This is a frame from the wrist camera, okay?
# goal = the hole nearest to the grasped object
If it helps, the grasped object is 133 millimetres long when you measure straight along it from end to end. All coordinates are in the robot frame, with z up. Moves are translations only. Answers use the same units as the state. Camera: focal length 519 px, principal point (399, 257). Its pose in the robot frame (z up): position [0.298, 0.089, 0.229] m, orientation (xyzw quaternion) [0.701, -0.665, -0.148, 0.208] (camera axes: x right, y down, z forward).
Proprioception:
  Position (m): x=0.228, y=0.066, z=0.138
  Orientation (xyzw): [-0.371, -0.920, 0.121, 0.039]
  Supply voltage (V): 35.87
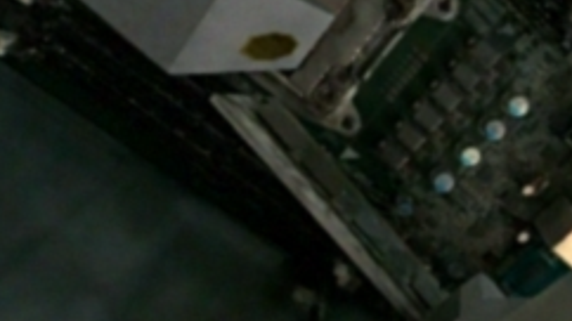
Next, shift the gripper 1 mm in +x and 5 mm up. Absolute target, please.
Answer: x=0.229, y=0.066, z=0.143
